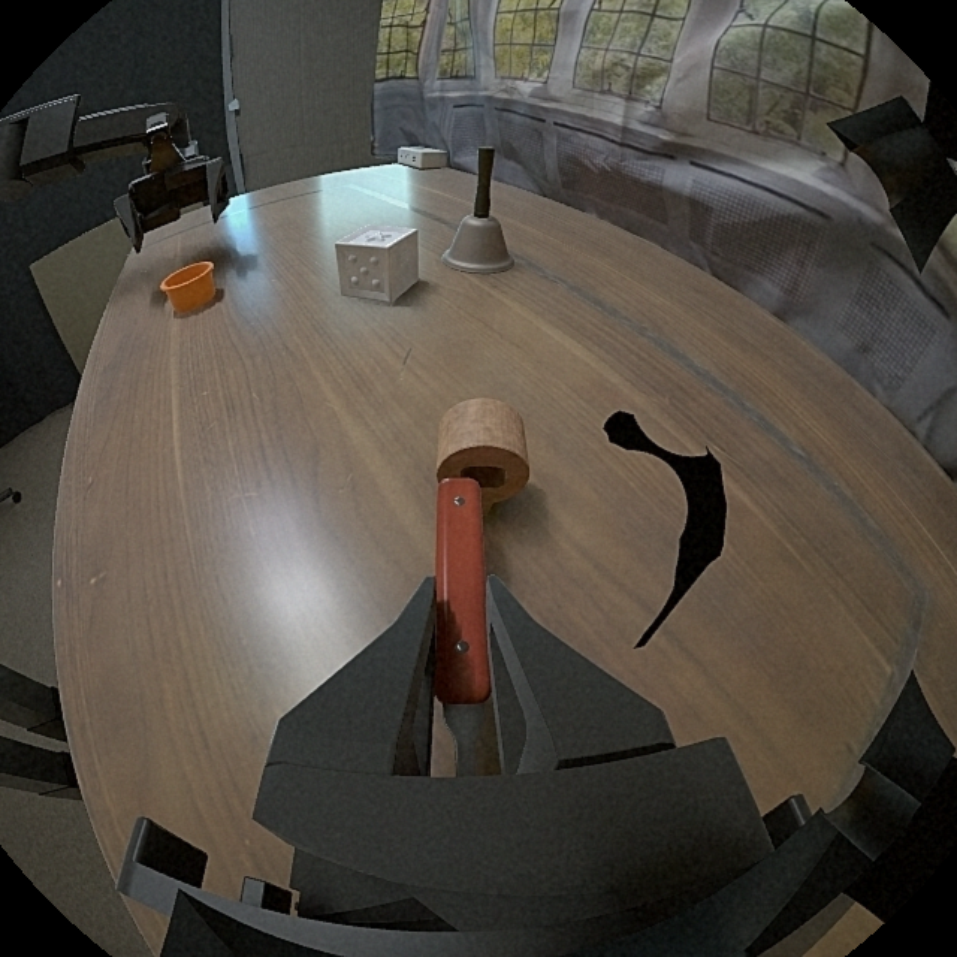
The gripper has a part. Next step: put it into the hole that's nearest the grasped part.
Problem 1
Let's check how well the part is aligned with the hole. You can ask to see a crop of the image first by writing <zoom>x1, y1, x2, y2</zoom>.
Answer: <zoom>330, 400, 560, 630</zoom>
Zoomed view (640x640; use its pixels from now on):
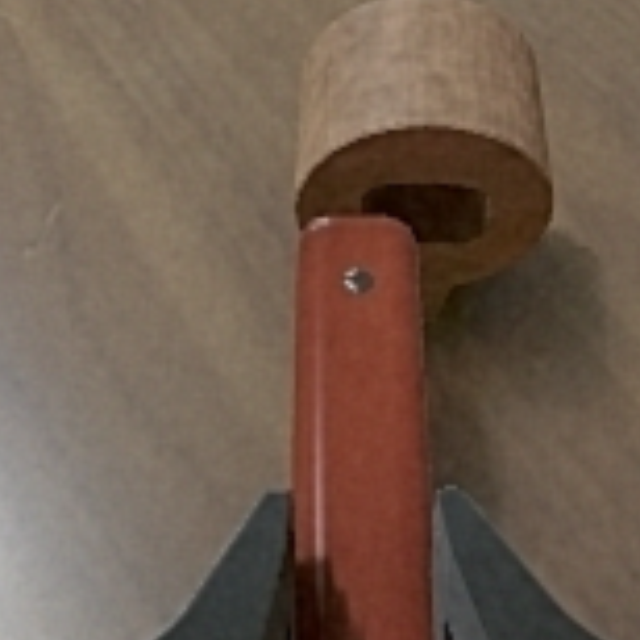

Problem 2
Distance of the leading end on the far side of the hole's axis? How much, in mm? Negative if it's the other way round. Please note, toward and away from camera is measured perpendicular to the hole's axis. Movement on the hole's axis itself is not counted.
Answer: -4.5

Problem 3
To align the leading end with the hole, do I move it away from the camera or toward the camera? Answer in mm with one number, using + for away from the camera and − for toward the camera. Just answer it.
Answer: 4.5

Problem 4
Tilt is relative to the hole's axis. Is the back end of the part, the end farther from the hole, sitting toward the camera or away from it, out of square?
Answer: Toward the camera

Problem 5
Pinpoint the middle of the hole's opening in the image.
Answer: (424, 214)

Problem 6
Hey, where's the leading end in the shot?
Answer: (357, 229)

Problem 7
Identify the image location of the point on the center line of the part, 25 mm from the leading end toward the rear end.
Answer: (358, 372)

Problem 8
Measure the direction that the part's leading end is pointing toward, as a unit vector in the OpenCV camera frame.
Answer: [-0.04, -0.75, 0.67]

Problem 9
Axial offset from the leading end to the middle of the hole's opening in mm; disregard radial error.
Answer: 6.4 mm

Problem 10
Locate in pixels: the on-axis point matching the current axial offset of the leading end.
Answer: (425, 248)

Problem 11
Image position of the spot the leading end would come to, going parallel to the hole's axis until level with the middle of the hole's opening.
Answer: (357, 195)

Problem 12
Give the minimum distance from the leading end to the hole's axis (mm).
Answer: 11.0
